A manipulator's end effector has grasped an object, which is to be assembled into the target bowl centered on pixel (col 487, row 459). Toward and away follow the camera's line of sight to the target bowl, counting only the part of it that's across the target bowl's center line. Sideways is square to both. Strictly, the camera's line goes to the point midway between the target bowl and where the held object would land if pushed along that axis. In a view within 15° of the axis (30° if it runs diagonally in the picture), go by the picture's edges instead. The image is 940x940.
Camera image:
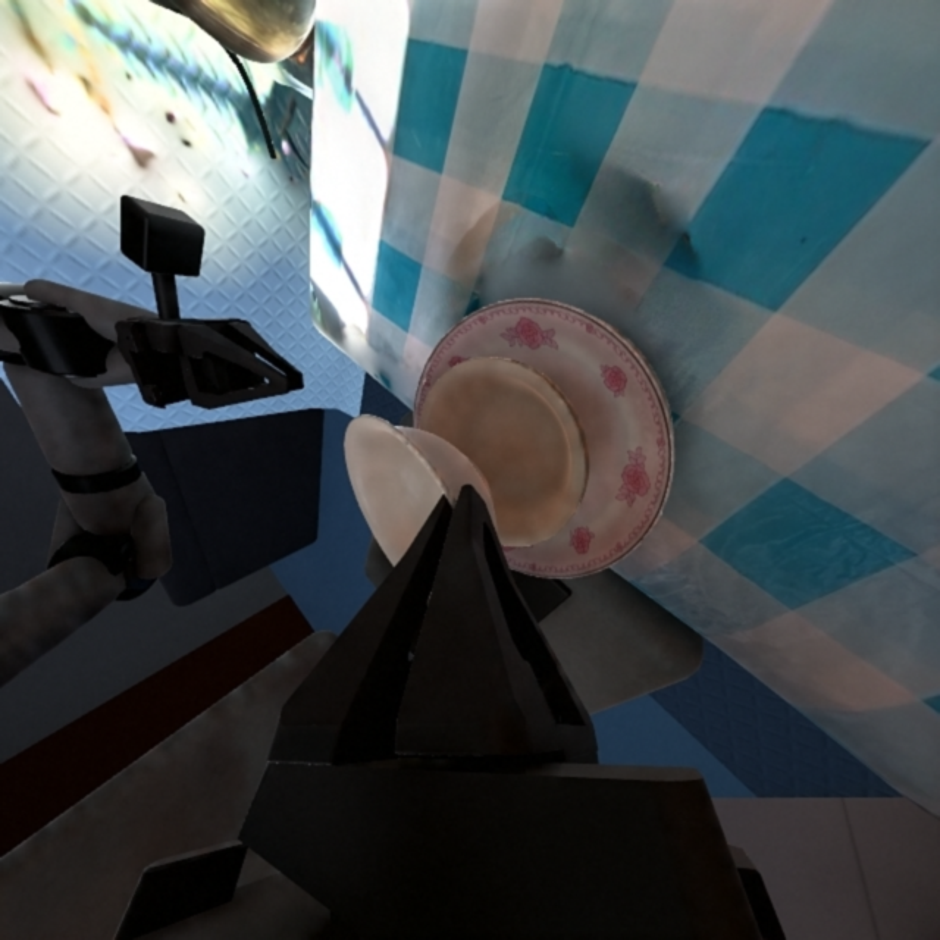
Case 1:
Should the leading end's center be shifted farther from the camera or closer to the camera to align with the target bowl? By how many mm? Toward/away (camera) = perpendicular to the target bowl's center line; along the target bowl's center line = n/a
Closer, 15.6 mm

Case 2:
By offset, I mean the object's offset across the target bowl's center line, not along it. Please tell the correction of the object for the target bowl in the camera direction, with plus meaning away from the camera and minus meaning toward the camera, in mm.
-15.6 mm

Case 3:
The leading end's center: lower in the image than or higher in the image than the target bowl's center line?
Lower

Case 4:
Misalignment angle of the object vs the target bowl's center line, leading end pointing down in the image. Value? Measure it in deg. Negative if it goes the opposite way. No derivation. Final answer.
-1.1

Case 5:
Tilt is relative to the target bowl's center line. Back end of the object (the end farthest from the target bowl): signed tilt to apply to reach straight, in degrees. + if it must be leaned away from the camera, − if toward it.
-11.1°

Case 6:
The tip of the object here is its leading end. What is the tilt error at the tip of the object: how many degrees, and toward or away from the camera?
11.1° toward the camera

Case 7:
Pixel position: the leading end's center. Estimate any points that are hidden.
(462, 488)

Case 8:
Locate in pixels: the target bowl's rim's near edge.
(563, 415)

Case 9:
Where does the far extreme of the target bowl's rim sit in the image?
(437, 487)

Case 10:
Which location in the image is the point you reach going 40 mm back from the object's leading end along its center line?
(406, 521)

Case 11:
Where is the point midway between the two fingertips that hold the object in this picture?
(465, 495)

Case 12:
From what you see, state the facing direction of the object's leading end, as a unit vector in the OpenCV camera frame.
[0.71, -0.40, 0.58]

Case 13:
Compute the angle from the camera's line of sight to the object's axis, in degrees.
57.5°

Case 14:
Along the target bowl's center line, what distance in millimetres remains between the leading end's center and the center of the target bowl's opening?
14.1 mm

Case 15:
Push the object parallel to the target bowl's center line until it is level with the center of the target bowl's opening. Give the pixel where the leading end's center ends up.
(476, 480)

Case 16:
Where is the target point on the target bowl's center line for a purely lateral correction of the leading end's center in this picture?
(472, 466)
